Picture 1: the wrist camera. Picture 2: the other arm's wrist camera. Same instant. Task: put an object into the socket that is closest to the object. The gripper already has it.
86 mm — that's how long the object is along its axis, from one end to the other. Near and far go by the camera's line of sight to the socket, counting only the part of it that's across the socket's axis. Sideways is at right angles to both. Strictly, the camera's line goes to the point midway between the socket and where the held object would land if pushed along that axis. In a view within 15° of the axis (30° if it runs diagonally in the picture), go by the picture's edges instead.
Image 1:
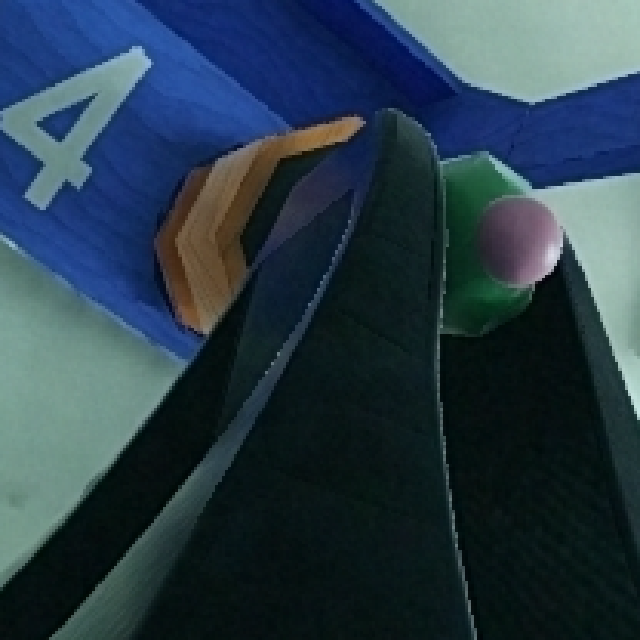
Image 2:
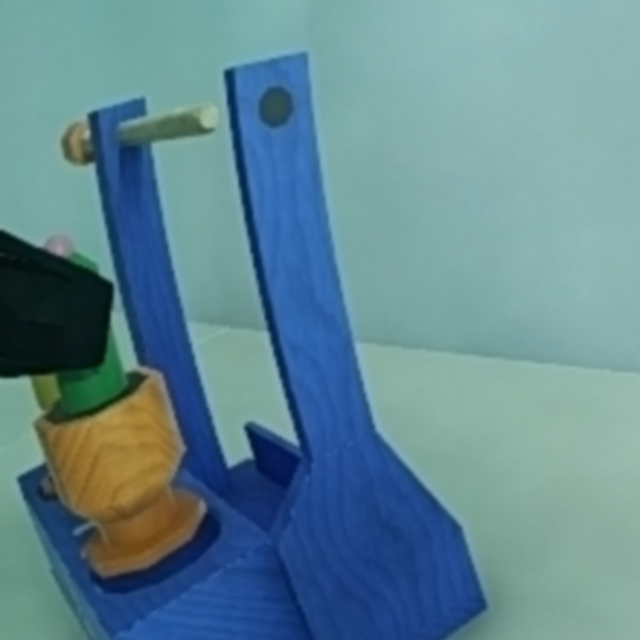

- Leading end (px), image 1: (253, 253)
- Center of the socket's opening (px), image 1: (260, 254)
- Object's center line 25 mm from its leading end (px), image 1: (302, 251)
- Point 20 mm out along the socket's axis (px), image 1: (299, 253)
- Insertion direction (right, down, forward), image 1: [-0.47, 0.16, 0.87]
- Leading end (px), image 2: (145, 537)
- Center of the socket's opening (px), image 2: (155, 547)
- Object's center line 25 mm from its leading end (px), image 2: (115, 455)
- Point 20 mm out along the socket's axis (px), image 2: (131, 482)
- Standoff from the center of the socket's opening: 3.2 mm
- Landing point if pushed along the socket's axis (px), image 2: (149, 547)
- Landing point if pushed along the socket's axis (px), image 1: (248, 253)
